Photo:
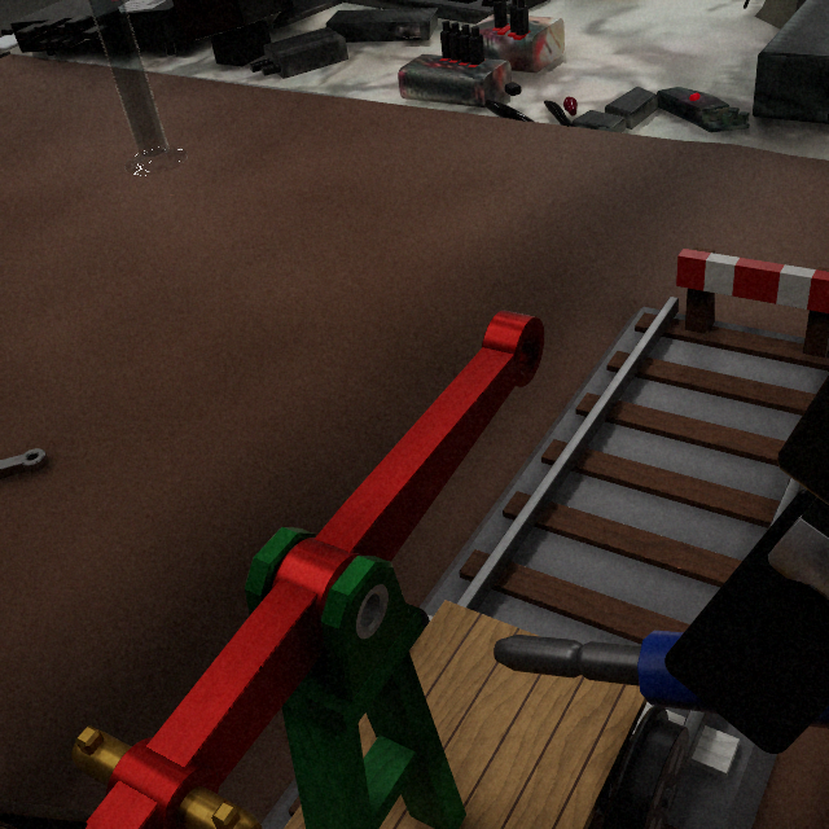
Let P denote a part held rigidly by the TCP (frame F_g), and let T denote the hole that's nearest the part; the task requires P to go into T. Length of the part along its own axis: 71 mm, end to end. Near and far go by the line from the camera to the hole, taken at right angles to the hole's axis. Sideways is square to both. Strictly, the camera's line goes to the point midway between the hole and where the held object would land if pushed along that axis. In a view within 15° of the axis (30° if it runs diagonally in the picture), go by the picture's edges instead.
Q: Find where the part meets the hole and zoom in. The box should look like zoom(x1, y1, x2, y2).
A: zoom(330, 469, 690, 829)
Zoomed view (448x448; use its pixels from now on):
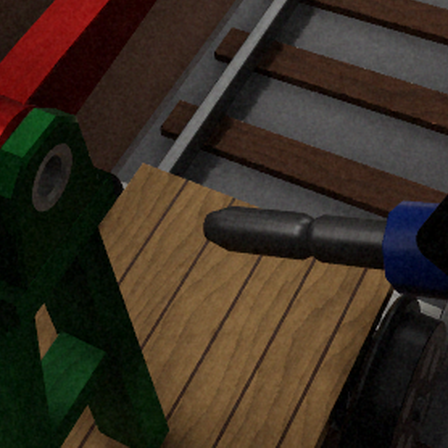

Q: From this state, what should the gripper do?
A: Tilt the part's rear end 13.2 degrees toward the bottom of the picture and 13.0 degrees away from the viewer, pivoting on its leading end. Shift the part 2 mm toward the bottom of the picture. Then guide it straight in.

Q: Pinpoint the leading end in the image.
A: [210, 226]

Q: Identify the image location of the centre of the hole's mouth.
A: [51, 177]

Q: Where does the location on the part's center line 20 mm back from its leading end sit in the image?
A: [325, 238]

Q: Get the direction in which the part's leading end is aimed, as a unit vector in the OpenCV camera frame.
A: [-0.81, 0.05, 0.59]

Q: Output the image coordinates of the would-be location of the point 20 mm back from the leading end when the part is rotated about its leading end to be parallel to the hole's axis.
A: [328, 273]

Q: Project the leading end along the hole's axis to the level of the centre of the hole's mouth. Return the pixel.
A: [57, 164]

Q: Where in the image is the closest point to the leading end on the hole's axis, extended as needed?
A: [205, 240]
